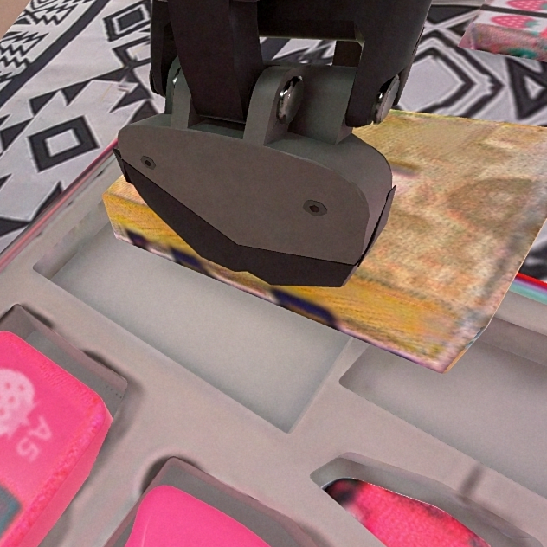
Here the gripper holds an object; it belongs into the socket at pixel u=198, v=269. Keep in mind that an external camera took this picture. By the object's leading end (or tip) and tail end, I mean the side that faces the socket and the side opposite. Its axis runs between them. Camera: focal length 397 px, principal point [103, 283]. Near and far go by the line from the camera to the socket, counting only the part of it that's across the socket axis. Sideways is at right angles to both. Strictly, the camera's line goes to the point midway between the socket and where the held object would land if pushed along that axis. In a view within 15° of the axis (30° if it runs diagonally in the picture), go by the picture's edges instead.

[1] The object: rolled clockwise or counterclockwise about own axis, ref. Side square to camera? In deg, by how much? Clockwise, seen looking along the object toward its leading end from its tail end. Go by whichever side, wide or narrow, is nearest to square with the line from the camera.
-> Clockwise, 18 deg
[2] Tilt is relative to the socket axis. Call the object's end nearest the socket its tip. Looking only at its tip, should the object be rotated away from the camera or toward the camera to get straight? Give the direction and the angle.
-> Away from the camera, 4°
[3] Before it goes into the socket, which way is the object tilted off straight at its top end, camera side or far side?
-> Far side
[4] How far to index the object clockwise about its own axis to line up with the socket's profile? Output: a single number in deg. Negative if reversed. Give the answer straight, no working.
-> 0
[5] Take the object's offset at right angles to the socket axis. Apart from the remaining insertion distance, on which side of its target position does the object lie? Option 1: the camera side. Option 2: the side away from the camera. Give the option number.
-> 2
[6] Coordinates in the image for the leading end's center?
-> [300, 219]
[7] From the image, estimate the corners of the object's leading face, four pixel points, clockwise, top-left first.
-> [212, 133], [543, 195], [470, 386], [114, 237]
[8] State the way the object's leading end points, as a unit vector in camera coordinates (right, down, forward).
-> [0.26, 0.61, 0.75]
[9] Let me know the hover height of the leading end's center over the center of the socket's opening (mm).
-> 25 mm
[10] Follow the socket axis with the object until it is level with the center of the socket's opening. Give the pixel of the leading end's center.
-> [286, 257]
